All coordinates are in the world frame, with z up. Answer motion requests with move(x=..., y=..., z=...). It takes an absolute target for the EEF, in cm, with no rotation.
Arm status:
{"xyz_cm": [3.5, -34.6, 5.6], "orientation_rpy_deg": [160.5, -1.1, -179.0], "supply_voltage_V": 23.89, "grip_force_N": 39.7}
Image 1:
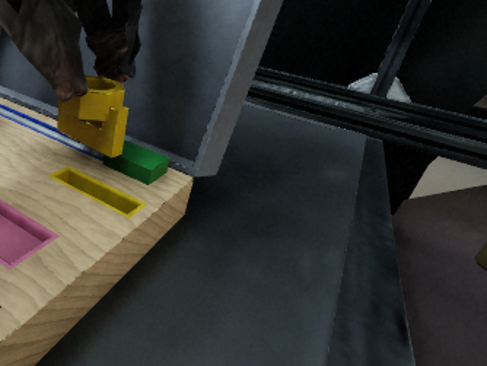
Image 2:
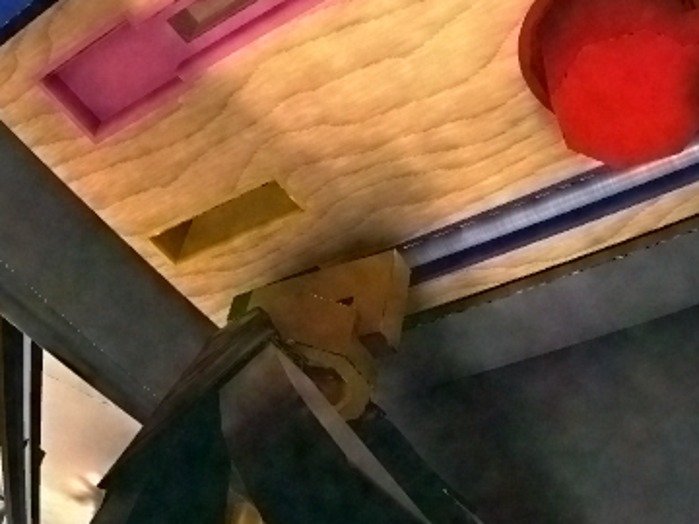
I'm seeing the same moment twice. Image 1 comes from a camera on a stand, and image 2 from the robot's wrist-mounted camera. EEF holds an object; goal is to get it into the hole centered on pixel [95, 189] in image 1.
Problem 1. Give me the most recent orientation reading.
[160.5, -1.1, -179.0]

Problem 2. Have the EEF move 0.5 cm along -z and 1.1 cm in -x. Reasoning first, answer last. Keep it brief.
Now at [3.5, -34.6, 5.6]
Move by [-1.1, 0.0, -0.5]
x: 3.5 - 1.1 = 2.4
y: -34.6 + 0.0 = -34.6
z: 5.6 - 0.5 = 5.1
So: move(x=2.4, y=-34.6, z=5.1)

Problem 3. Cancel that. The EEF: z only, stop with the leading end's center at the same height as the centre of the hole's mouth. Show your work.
Now at [3.5, -34.6, 5.6]
Move by [0.0, 0.0, -1.0]
x: 3.5 + 0.0 = 3.5
y: -34.6 + 0.0 = -34.6
z: 5.6 - 1.0 = 4.6
So: move(x=3.5, y=-34.6, z=4.6)
